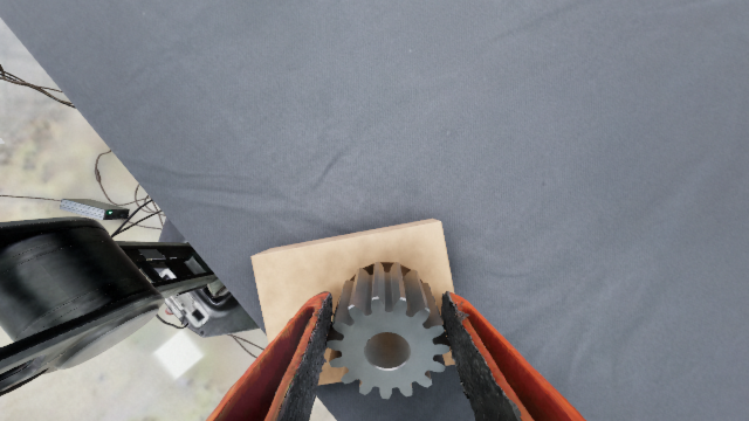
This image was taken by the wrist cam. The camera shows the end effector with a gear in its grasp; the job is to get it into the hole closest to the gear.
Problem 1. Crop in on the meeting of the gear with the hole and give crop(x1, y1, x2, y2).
crop(300, 220, 470, 390)
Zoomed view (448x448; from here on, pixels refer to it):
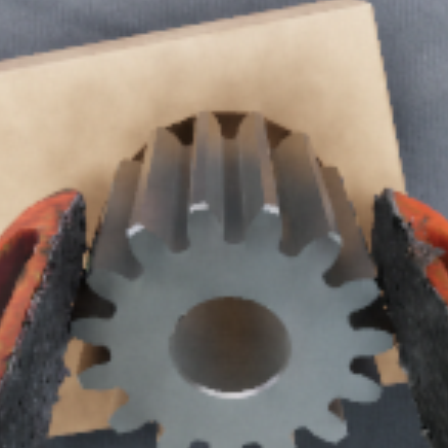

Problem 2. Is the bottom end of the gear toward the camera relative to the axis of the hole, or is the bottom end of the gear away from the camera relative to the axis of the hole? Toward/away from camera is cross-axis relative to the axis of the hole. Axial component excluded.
toward

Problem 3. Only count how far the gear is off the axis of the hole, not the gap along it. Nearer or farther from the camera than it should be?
nearer

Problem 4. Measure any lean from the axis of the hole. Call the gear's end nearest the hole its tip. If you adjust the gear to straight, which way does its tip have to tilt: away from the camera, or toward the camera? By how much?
Away from the camera, 12.0 degrees

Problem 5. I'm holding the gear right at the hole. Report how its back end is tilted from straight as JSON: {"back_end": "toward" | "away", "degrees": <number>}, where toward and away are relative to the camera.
{"back_end": "away", "degrees": 12.0}

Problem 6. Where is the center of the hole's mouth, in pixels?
(226, 226)

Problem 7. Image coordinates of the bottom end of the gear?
(226, 221)

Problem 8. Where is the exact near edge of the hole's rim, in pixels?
(223, 110)

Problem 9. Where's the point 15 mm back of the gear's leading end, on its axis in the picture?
(228, 288)

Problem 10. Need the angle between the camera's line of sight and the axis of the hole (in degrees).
25.0

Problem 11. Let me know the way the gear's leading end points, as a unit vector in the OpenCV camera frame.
[0.03, -0.24, 0.97]

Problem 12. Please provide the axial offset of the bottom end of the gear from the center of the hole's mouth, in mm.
10.1

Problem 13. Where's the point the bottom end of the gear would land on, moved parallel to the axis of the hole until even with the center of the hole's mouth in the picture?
(225, 197)

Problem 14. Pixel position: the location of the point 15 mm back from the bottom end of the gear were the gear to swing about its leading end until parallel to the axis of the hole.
(227, 268)
